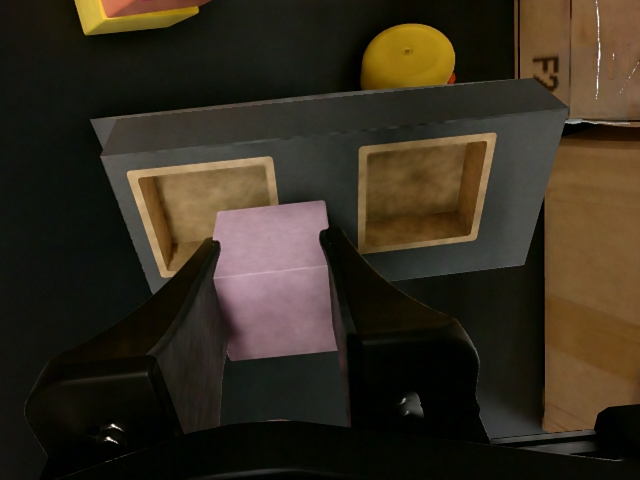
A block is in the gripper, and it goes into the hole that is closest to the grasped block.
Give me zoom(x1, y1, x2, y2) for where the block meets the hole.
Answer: zoom(80, 70, 470, 460)
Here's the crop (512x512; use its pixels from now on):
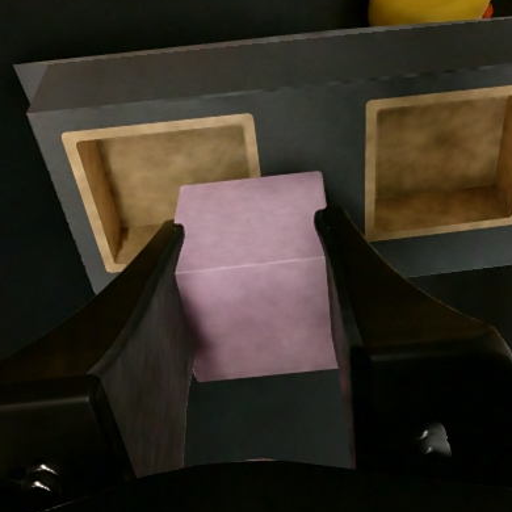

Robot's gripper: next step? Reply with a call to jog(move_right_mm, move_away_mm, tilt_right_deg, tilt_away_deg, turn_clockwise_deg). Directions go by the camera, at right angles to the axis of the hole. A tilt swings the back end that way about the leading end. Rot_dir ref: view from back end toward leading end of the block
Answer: jog(-21.4, -9.4, 3, 2, 2)

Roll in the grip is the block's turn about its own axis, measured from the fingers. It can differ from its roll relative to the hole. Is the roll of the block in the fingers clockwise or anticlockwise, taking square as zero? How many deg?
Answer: 1° anticlockwise

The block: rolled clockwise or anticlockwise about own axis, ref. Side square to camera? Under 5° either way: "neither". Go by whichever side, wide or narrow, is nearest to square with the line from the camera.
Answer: Anticlockwise

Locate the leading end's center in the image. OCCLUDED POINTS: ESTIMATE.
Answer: (259, 232)

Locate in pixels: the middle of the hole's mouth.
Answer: (174, 199)

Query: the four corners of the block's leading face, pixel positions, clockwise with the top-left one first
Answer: (178, 184), (321, 168), (331, 275), (205, 289)

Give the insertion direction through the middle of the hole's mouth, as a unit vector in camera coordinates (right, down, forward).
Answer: [-0.12, -0.63, 0.77]

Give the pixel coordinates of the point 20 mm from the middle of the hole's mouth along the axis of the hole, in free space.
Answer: (170, 252)

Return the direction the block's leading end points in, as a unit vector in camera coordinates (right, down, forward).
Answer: [-0.07, -0.60, 0.80]

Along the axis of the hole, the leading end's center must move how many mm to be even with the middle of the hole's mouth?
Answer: 2 mm

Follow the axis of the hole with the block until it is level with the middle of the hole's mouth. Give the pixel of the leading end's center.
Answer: (259, 227)

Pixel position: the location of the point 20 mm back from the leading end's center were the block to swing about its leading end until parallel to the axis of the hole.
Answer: (264, 286)
